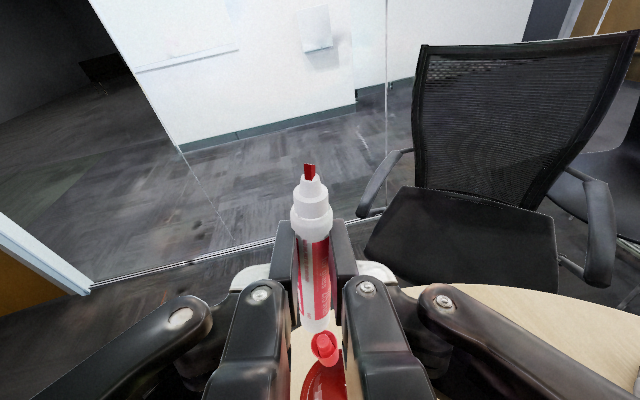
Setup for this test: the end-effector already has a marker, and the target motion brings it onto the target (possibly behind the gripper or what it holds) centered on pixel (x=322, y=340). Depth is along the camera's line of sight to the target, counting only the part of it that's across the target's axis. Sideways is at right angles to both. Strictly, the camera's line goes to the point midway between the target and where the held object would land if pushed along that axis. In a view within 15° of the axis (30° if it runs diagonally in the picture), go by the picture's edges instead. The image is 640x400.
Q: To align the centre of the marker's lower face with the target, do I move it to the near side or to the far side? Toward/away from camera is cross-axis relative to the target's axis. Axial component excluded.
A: Near side

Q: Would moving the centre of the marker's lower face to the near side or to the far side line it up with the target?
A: Near side

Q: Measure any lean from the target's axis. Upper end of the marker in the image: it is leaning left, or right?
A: right

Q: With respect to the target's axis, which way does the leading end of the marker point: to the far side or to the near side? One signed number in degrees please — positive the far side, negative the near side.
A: 4

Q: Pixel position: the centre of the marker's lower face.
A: (315, 318)

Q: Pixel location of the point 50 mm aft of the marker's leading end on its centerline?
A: (313, 271)

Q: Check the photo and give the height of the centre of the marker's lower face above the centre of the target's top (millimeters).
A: 25.5 mm

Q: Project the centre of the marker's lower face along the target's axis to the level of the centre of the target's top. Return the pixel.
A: (322, 336)
